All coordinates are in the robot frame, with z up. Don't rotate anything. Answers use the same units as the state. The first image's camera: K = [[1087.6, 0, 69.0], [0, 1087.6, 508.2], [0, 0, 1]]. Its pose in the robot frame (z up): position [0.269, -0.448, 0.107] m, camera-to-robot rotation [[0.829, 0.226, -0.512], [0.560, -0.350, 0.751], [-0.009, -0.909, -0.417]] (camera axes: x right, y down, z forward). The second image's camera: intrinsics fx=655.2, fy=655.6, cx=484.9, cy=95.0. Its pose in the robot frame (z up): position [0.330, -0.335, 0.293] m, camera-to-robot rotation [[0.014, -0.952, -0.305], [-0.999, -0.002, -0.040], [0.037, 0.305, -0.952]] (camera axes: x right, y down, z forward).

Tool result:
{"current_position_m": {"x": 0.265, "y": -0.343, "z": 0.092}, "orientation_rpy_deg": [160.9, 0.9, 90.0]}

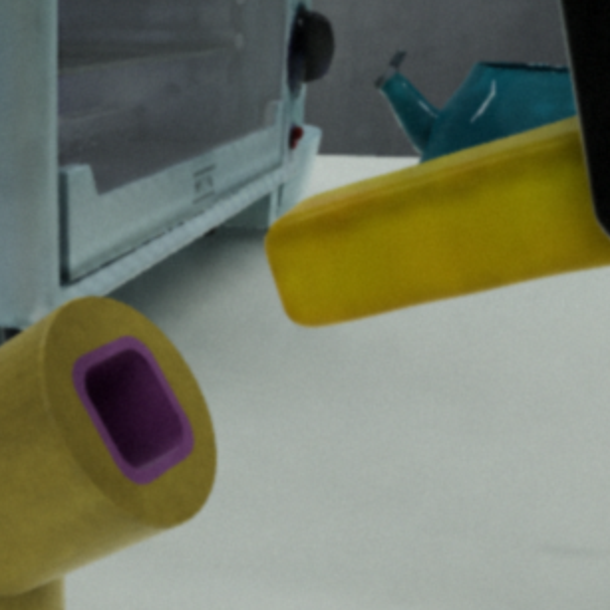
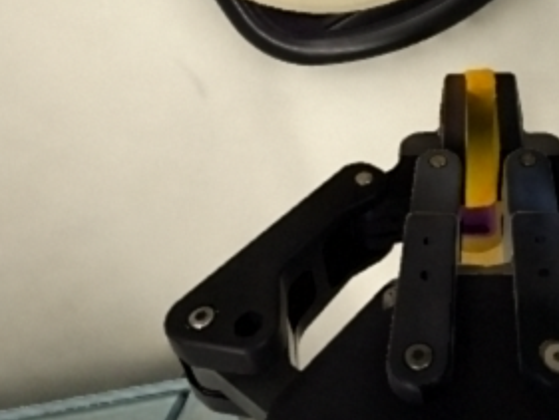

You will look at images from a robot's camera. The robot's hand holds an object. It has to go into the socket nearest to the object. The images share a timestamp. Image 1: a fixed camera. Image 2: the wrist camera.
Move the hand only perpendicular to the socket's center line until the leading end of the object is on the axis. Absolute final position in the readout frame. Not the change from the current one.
{"x": 0.268, "y": -0.343, "z": 0.088}
